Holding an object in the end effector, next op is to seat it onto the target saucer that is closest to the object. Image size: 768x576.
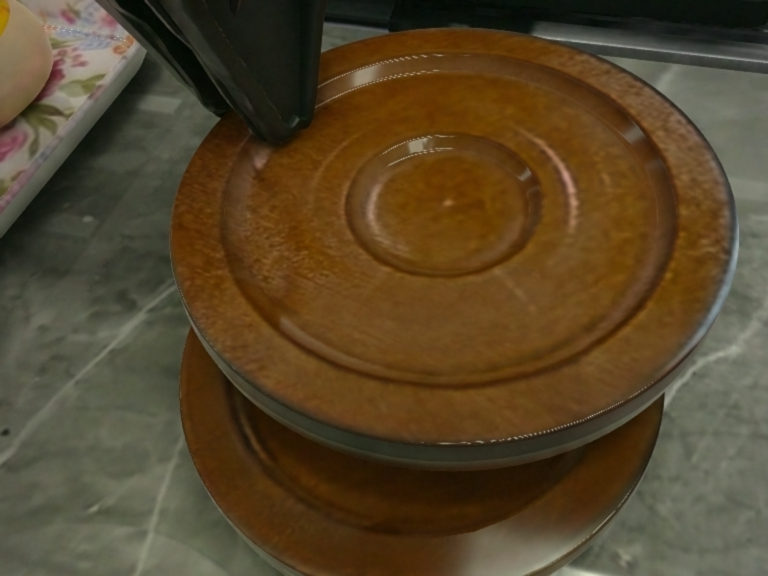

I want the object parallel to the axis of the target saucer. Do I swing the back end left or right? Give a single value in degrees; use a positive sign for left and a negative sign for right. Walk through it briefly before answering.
Leading end at (444, 227)
10 mm back along its center line: (445, 194)
If it were straight, that would be at (444, 194)
The difference has a component of 0.0 px right
At about 4.92 px/mm, that's 0.0 / 4.92 = 0.0 mm
Its back end leans asin(0.0 / 10) = 0° that way
Answer: 0

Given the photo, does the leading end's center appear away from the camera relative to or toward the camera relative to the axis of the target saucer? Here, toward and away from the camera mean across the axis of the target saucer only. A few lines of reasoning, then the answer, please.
Leading end at (444, 227), target saucer at (416, 347)
Gap along the axis ≈ 27.7 mm
Pushed straight on, it lands at (444, 301)
Its miss has a component of 44.4 px away from the camera
Scale that way ≈ 3.46 px/mm
Offset = 44.4 / 3.46 = 12.8 mm
Answer: away

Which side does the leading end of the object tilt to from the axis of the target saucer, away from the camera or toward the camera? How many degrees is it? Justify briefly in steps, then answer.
Leading end at (444, 227)
10 mm back along its center line: (445, 194)
If it were straight, that would be at (444, 194)
The difference has a component of 0.2 px away from the camera
At about 3.56 px/mm, that's 0.2 / 3.56 = 0.1 mm
Its back end leans asin(0.1 / 10) = 1° that way, so its leading end points toward the camera
Answer: toward, 1°
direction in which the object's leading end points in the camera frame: [0.07, 0.60, 0.80]
